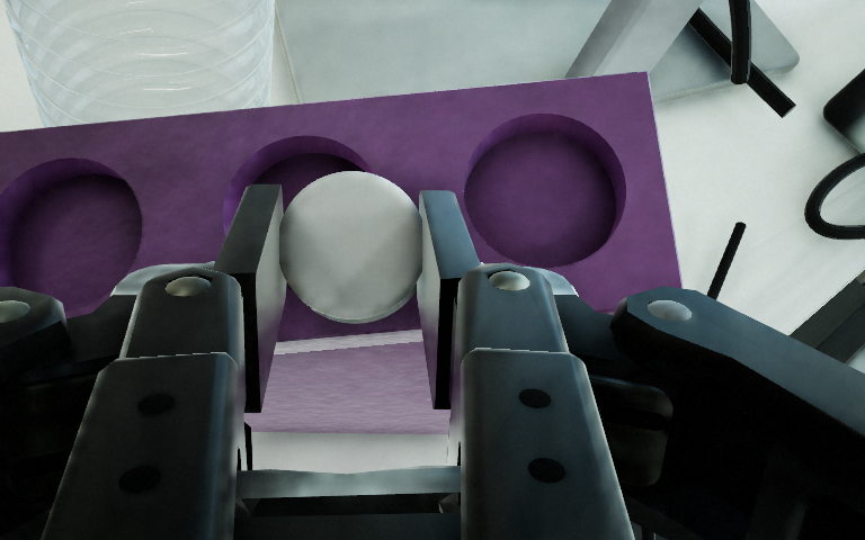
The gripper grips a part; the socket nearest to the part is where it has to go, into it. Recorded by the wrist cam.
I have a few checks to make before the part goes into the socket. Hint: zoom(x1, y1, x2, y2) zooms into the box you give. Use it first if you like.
zoom(160, 20, 630, 490)
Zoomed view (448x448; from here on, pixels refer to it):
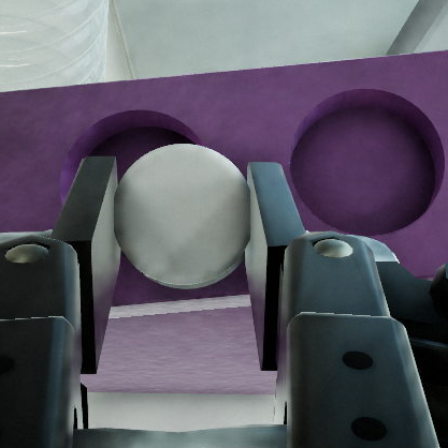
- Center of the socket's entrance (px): (136, 181)
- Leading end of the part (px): (186, 220)
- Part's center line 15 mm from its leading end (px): (183, 213)
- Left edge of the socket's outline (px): (59, 182)
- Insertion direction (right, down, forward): [0.03, 0.21, 0.98]
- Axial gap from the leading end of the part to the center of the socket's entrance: 8.5 mm
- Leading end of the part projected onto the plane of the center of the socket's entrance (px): (192, 230)
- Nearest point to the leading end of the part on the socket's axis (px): (128, 169)
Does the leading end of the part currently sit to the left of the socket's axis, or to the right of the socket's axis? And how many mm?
Right, 12.2 mm
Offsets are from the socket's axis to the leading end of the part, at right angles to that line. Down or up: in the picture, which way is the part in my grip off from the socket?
down
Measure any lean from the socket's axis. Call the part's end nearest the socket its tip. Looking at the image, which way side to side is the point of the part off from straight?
Left
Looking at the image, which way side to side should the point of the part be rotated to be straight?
Right
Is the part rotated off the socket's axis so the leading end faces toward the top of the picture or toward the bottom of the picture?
Up
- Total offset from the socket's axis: 16.2 mm
